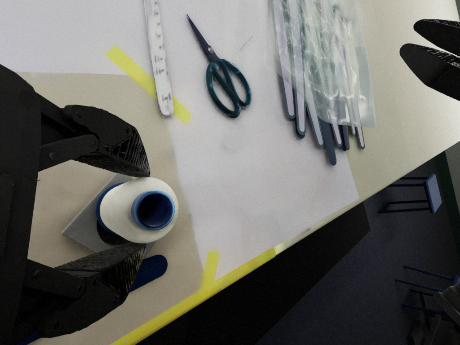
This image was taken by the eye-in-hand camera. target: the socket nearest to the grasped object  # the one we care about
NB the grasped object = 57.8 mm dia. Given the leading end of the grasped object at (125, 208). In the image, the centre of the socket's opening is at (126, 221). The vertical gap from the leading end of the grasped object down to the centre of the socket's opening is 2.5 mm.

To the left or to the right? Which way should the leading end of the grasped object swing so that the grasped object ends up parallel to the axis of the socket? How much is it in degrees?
Left, 1°

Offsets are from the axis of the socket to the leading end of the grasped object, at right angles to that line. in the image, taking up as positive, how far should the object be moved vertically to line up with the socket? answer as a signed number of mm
-14 mm

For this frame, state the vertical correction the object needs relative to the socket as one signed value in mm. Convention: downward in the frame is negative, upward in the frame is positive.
-14 mm

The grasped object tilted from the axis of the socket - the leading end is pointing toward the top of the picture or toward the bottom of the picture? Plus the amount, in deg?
0°
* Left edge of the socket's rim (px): (96, 222)
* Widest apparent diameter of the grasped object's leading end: 57 px
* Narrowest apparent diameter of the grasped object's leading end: 52 px
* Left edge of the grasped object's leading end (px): (95, 208)
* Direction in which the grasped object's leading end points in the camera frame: [-0.56, 0.12, 0.82]
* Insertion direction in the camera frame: [-0.58, 0.12, 0.81]
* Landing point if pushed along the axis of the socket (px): (125, 208)
